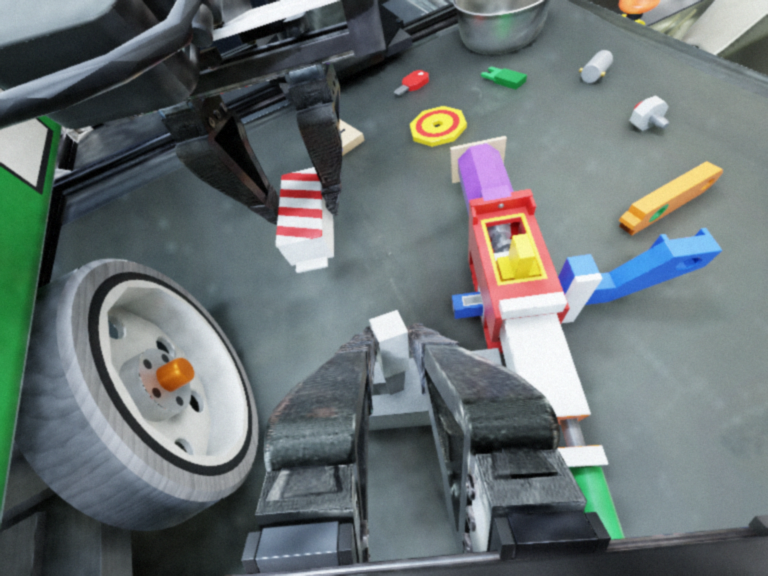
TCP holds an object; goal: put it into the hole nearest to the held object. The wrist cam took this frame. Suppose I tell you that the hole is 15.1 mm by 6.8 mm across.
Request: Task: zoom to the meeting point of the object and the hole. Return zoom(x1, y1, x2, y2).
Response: zoom(340, 330, 440, 430)
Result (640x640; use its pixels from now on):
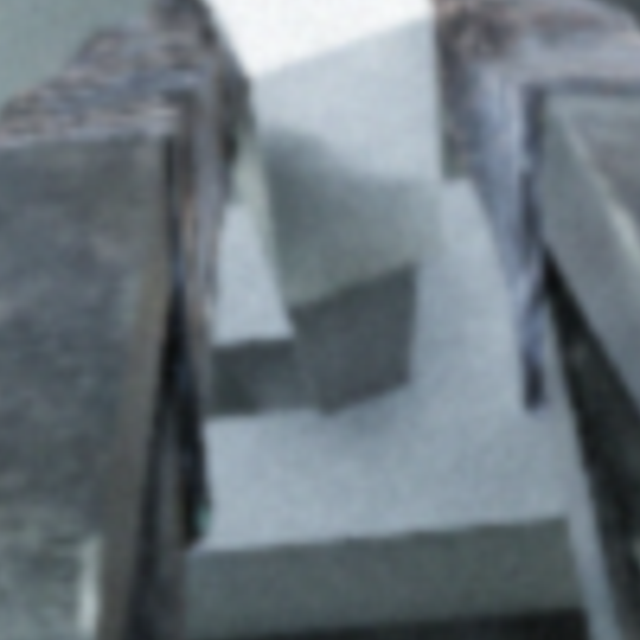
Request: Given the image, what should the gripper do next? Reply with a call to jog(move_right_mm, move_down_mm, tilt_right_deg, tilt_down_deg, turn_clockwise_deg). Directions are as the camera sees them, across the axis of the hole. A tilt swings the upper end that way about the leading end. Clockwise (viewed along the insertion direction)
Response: jog(-8.0, -1.6, -7, 8, 18)
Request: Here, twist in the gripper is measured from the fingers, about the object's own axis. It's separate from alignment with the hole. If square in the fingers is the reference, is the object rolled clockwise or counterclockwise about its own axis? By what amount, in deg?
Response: Counterclockwise, 16.4°
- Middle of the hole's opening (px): (274, 375)
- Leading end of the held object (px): (358, 382)
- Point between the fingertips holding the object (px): (315, 25)
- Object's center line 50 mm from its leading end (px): (323, 95)
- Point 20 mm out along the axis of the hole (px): (224, 312)
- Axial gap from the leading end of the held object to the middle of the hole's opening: 2.1 mm
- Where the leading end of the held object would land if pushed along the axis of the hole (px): (363, 388)
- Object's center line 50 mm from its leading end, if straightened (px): (233, 198)
